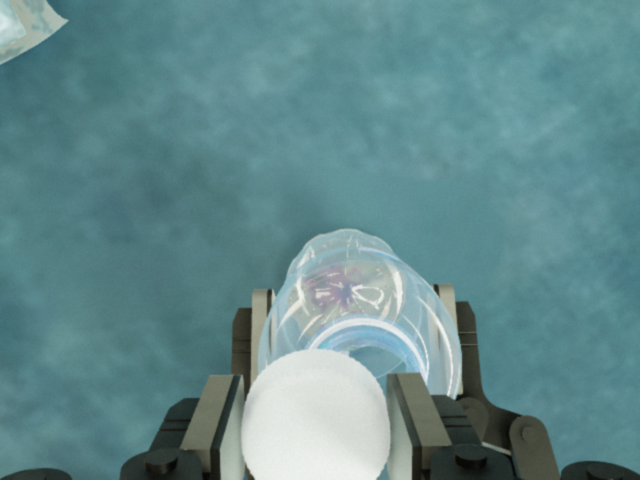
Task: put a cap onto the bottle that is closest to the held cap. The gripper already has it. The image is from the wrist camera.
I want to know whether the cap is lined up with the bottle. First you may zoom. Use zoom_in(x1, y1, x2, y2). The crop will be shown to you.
zoom_in(150, 160, 470, 480)
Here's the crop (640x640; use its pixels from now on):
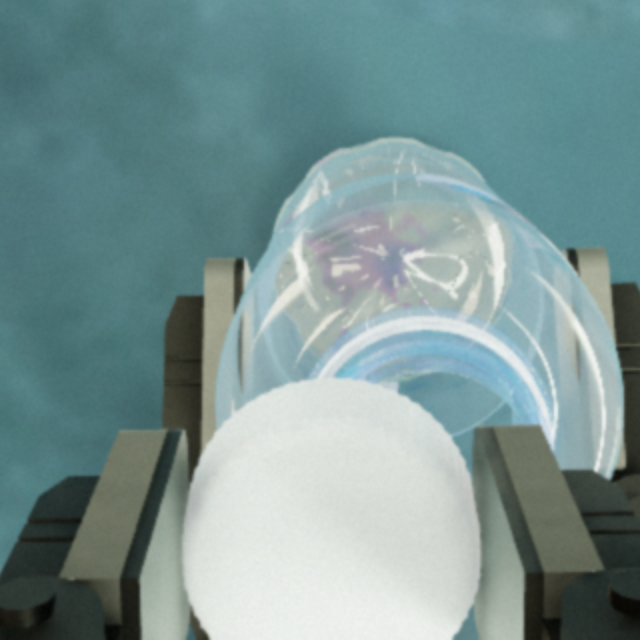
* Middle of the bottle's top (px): (431, 474)
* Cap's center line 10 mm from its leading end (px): (331, 555)
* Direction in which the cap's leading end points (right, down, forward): [0.00, -0.21, 0.98]
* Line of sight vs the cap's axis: 26°
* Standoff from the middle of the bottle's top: 9 mm
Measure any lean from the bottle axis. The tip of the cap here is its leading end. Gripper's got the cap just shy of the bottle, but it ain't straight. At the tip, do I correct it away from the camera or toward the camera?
Away
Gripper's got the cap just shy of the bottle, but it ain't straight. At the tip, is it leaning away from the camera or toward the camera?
Toward
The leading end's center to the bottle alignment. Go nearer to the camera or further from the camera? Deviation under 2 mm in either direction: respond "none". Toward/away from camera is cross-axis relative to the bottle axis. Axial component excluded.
none
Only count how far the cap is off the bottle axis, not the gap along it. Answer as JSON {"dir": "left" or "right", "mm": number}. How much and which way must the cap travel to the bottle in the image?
{"dir": "right", "mm": 11}
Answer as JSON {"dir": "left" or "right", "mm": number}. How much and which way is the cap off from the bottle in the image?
{"dir": "left", "mm": 11}
